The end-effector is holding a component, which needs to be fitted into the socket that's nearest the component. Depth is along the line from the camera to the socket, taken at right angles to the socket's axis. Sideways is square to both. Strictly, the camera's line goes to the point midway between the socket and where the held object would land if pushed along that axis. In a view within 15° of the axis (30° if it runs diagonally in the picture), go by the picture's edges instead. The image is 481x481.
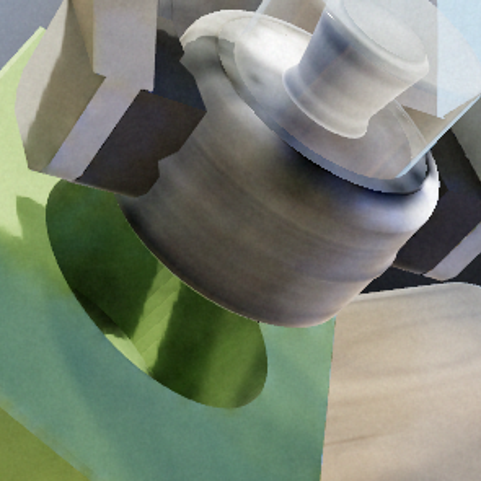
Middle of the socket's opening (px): (162, 285)
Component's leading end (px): (228, 221)
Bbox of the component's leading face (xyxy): [105, 123, 344, 331]
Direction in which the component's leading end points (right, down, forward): [-0.49, 0.64, 0.59]
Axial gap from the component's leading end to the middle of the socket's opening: 13 mm
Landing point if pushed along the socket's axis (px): (167, 277)
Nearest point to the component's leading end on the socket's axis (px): (223, 229)

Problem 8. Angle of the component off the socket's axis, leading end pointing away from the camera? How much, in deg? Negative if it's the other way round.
8

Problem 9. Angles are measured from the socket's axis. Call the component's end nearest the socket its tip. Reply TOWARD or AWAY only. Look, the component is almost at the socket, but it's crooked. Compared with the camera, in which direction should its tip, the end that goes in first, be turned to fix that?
TOWARD

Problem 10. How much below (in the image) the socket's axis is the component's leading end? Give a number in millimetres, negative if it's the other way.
0

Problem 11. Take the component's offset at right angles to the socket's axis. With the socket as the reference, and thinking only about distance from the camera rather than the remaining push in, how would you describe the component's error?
Further from the camera than the target

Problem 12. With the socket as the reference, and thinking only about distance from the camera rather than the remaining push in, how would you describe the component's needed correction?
Closer to the camera

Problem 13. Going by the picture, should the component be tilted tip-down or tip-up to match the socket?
tip-up

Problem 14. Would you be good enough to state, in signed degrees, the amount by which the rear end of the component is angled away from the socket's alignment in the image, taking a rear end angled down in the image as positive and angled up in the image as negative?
-8°
